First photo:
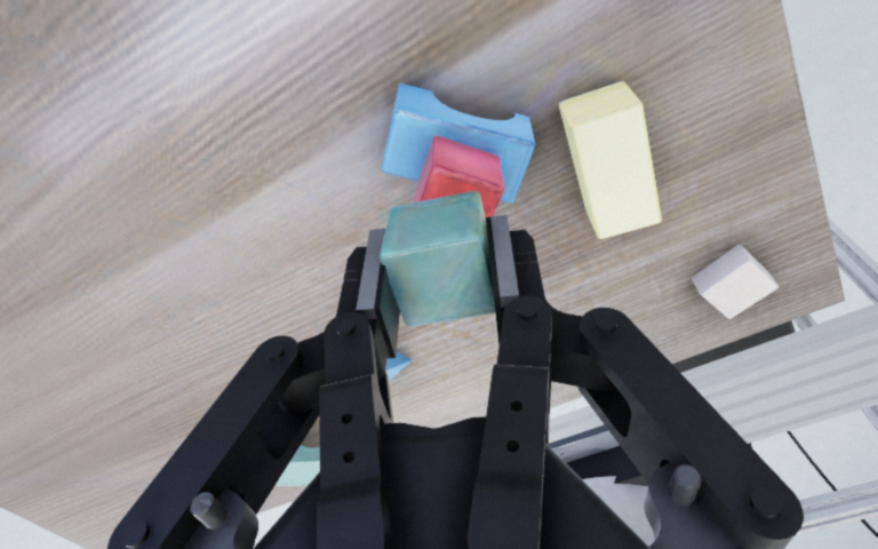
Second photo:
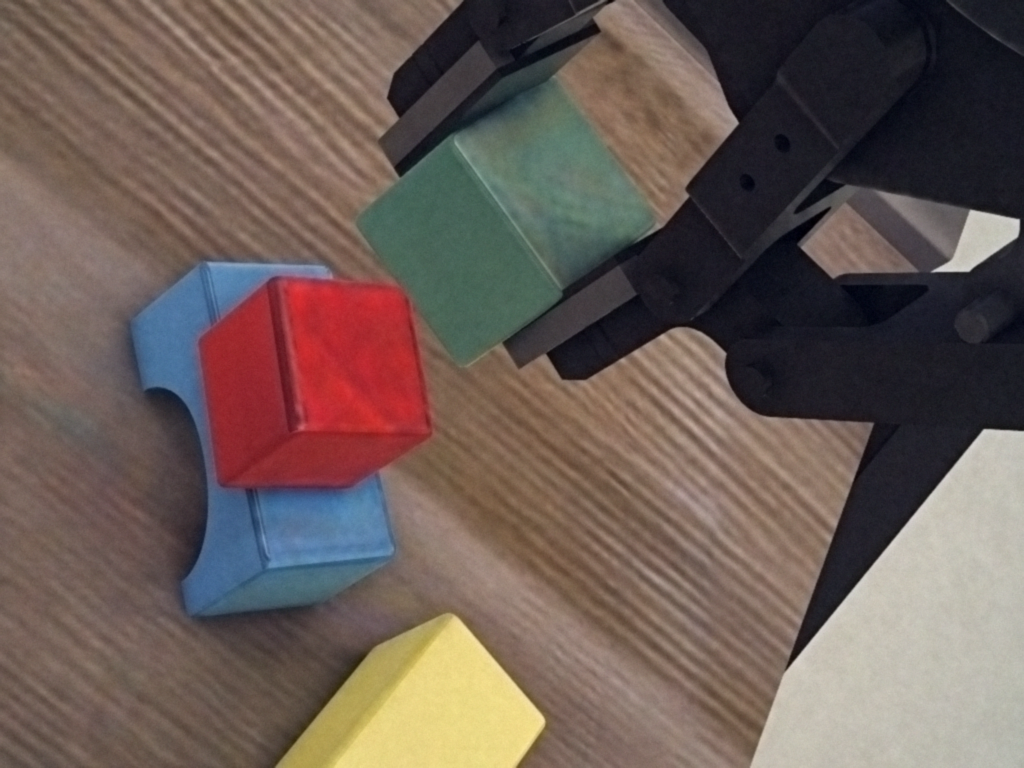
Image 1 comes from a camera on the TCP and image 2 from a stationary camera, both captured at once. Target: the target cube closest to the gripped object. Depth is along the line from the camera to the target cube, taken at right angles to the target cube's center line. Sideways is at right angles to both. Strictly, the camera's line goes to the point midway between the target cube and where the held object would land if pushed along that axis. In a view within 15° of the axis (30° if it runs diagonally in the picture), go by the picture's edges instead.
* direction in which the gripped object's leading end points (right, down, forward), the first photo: [0.03, -0.60, 0.80]
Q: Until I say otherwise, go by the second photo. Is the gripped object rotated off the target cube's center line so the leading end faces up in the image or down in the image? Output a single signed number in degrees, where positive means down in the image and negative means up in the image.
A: 1
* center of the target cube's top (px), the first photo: (456, 209)
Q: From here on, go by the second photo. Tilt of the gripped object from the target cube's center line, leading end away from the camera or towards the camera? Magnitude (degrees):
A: towards, 1 deg
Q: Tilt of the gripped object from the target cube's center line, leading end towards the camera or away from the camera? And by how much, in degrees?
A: towards, 1 deg
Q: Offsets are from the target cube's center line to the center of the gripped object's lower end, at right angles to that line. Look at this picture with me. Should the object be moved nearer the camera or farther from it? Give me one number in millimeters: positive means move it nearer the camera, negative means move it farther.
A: +7 mm
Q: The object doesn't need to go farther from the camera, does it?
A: No, it doesn't.
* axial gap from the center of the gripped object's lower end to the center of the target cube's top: 26 mm
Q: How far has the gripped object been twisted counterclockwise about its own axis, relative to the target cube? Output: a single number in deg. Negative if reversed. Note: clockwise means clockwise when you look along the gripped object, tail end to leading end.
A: 33
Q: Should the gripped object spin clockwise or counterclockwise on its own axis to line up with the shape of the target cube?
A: clockwise
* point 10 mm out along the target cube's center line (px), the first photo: (457, 223)
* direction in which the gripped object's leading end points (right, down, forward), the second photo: [-0.58, 0.38, 0.72]
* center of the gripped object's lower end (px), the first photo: (443, 234)
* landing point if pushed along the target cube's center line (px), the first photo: (444, 196)
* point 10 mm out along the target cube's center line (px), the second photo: (389, 332)
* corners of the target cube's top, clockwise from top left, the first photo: (432, 166), (506, 190), (478, 248), (409, 228)
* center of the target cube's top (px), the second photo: (358, 353)
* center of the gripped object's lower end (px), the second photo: (456, 259)
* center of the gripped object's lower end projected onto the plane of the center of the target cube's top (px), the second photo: (372, 320)
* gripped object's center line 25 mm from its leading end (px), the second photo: (544, 192)
